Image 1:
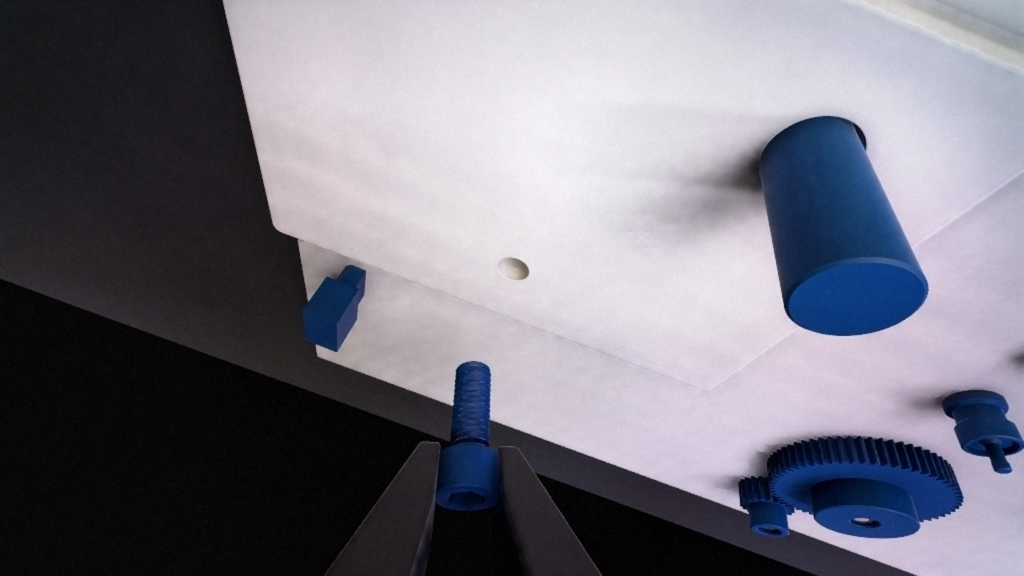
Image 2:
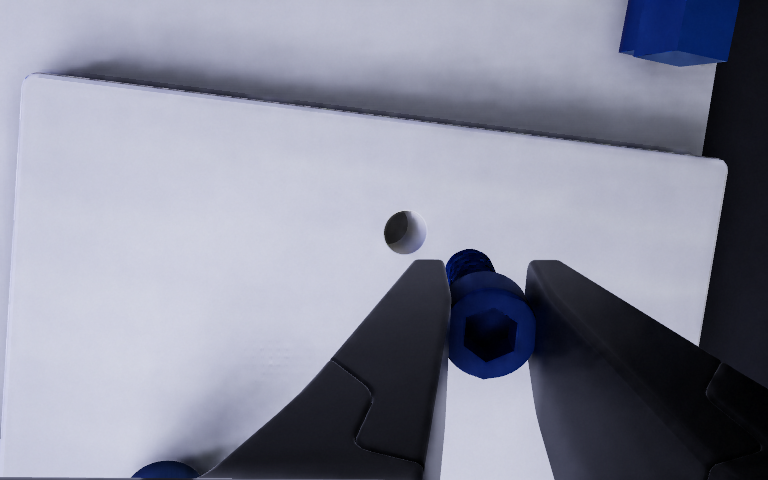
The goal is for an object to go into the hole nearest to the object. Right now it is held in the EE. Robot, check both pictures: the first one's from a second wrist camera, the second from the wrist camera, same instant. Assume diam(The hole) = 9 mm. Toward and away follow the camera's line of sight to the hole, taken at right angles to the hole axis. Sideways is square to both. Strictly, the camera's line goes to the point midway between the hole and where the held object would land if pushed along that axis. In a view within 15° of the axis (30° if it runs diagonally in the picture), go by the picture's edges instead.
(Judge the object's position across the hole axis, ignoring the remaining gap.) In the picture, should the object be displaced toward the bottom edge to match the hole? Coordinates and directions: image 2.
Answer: No

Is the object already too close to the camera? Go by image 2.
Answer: No

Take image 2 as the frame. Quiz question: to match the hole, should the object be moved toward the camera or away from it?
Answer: Toward it

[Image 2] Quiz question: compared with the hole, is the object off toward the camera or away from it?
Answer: Away from it

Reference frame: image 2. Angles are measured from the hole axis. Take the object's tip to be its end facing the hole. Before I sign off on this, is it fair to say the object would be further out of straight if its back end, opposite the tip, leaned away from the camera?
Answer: No

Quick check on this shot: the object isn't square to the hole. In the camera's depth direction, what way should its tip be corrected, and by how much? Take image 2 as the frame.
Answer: Toward the camera, 10°

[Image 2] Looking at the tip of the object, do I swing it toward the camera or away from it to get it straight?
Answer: Toward

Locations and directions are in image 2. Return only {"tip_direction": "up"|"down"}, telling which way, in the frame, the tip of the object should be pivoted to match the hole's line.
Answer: {"tip_direction": "down"}
